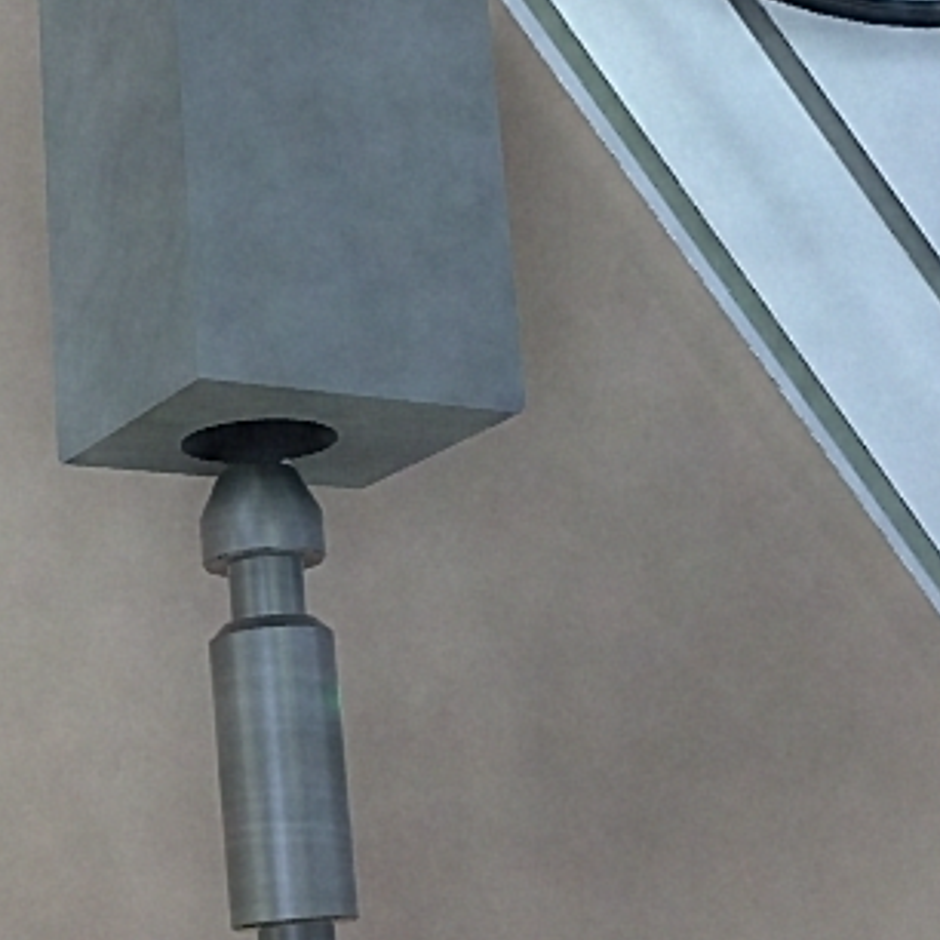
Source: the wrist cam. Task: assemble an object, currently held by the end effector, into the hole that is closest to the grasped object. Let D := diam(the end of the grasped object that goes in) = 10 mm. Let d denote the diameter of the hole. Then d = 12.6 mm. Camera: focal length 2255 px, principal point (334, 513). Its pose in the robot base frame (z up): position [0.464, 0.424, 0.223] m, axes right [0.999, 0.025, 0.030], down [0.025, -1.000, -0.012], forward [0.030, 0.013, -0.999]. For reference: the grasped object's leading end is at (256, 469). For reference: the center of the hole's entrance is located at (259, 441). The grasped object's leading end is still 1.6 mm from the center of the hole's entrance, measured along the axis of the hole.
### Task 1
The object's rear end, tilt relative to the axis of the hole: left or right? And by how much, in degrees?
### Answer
1° right

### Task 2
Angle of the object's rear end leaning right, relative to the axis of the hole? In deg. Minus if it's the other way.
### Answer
+1

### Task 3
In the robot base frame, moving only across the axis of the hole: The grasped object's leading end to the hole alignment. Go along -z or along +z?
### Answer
+z

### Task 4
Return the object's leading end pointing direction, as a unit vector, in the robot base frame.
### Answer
[-0.11, 0.97, -0.22]

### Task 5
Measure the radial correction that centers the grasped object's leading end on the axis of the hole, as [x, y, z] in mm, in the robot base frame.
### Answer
[0.3, 0.6, 2.4]

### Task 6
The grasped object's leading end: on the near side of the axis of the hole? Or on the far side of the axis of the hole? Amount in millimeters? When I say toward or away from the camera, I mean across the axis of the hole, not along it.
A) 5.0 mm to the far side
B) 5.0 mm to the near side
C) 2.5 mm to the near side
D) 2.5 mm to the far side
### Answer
D

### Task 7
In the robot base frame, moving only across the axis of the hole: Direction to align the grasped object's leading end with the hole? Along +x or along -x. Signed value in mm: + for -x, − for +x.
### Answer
-0.3
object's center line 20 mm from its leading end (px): (277, 716)
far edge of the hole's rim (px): (260, 462)
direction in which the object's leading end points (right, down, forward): [-0.09, -0.97, 0.23]
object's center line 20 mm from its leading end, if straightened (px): (272, 716)
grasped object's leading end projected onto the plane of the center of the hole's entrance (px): (255, 450)
